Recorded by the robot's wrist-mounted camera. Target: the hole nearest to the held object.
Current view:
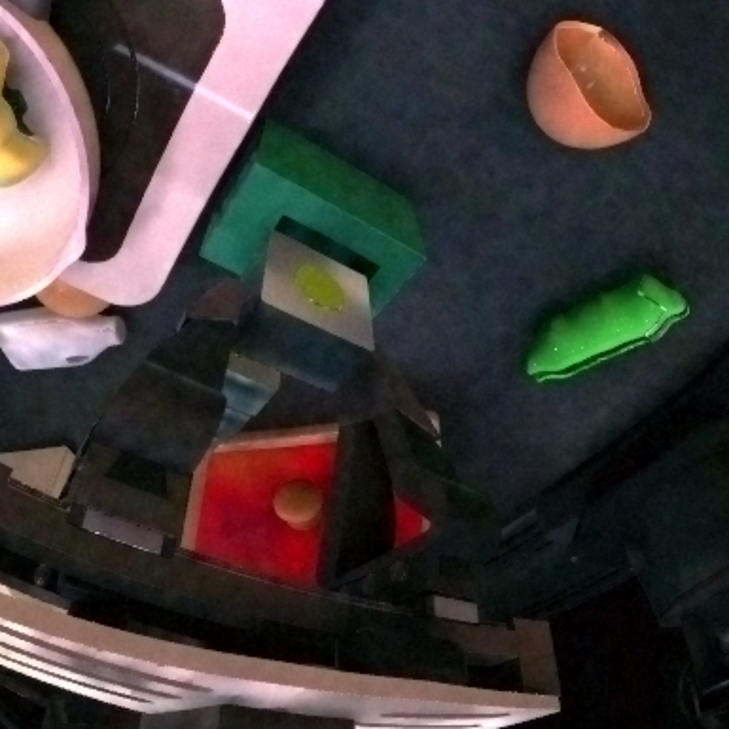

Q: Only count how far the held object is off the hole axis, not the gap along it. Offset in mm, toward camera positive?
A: -2.6 mm

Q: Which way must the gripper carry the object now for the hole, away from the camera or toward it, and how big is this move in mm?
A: Toward the camera, 2.6 mm.

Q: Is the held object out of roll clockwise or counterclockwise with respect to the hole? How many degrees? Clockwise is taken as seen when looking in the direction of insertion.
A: 1° counterclockwise

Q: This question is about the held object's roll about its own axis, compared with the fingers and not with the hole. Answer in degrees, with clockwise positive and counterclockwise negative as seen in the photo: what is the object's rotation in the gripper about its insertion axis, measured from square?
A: -2°

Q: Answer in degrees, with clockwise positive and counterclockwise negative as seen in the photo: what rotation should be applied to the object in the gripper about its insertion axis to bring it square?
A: +2°

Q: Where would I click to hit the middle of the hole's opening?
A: (315, 265)

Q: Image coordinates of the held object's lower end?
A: (303, 275)

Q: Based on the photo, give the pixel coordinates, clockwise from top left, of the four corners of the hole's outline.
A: (283, 213), (381, 266), (344, 310), (250, 263)

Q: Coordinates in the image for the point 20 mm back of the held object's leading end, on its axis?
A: (302, 313)

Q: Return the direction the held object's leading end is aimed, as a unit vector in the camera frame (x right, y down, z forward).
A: [0.01, -0.59, 0.81]

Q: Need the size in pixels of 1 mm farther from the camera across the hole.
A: 2.4

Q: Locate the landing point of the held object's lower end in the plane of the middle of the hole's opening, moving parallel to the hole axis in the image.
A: (304, 270)
